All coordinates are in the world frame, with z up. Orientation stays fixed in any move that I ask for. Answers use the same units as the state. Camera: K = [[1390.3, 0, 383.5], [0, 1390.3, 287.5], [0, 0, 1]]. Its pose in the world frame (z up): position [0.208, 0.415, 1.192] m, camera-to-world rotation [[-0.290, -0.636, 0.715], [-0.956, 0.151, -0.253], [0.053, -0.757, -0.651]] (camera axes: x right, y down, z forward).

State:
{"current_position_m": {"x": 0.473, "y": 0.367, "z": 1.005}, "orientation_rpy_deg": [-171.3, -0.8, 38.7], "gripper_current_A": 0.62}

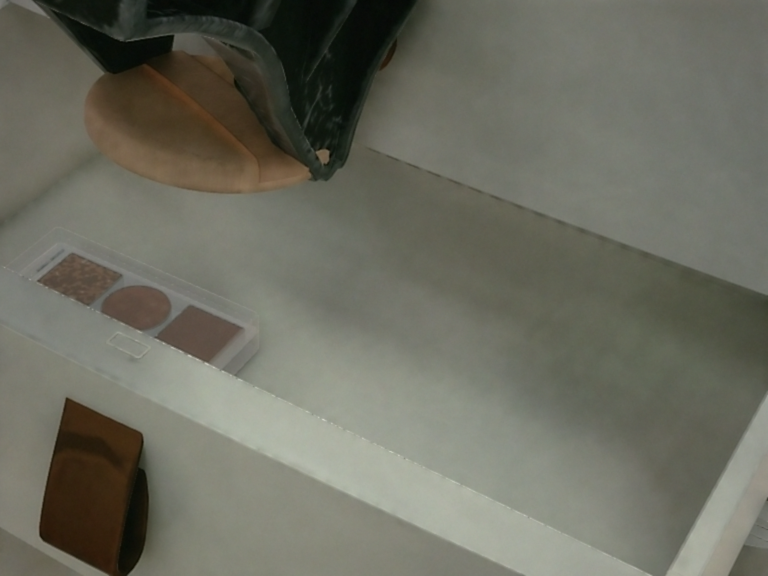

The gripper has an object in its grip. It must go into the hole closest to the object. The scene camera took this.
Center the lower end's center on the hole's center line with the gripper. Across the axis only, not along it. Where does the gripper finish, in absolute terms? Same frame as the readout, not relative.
{"x": 0.451, "y": 0.360, "z": 1.005}
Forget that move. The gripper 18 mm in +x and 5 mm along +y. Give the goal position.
{"x": 0.491, "y": 0.372, "z": 1.005}
